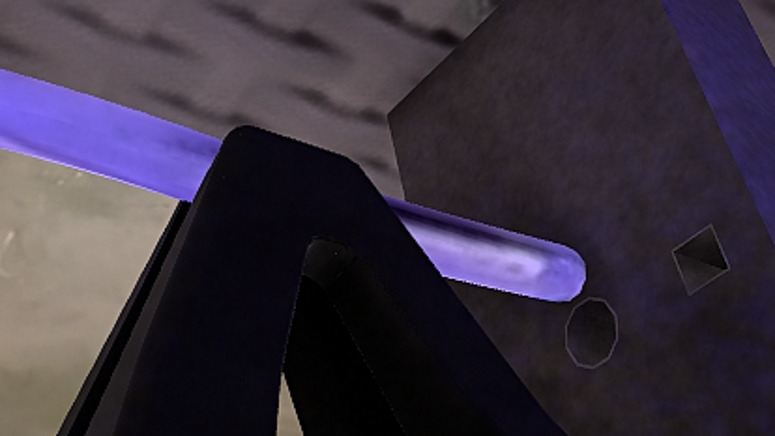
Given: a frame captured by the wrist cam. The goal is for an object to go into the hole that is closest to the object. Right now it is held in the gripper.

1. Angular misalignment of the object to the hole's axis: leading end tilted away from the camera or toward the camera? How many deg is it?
toward, 3.7°
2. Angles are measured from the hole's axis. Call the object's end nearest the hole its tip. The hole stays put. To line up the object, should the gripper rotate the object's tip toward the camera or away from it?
Rotate the tip 3.7° away from the camera.
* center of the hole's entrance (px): (590, 332)
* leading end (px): (572, 277)
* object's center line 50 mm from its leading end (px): (194, 169)
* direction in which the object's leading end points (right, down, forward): [0.81, 0.27, 0.51]
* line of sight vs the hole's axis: 42.8°
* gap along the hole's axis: 6.1 mm
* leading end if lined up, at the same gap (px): (556, 323)
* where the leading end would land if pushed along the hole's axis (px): (606, 288)
